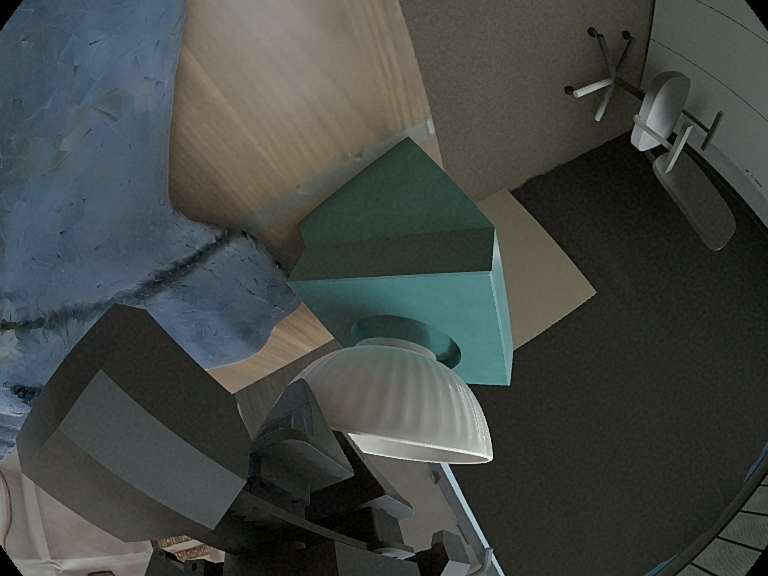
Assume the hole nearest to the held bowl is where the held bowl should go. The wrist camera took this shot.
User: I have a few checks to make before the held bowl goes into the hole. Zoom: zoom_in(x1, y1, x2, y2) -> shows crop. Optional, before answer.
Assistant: zoom_in(310, 200, 580, 470)
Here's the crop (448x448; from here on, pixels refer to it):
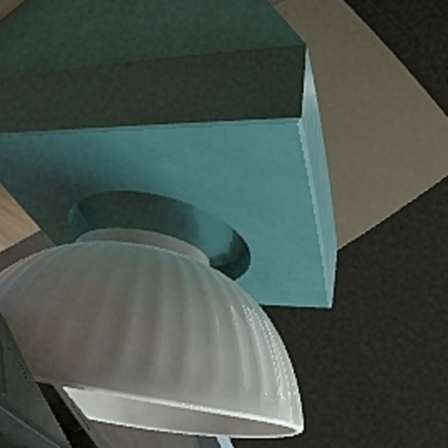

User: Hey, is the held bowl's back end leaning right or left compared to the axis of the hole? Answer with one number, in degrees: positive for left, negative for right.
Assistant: -6

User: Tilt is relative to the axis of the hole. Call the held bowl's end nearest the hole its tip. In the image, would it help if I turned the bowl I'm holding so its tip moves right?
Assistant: Yes

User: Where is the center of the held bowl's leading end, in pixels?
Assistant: (141, 257)

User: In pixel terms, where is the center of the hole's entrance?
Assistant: (157, 245)

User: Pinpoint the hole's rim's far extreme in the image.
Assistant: (146, 279)

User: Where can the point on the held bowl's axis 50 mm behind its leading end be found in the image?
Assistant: (120, 376)

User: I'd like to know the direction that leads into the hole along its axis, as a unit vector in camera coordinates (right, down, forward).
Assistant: [0.28, -0.76, 0.58]

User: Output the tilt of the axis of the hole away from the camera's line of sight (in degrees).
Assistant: 64°

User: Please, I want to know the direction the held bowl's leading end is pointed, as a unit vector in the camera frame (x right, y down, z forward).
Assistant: [0.18, -0.82, 0.54]

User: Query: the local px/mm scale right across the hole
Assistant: 2.4

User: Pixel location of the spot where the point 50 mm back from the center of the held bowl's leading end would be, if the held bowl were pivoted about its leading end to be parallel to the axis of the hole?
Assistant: (106, 371)

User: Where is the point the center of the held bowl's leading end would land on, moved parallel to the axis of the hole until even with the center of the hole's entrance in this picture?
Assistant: (147, 241)

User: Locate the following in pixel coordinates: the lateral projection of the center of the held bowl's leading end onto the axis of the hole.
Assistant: (152, 262)
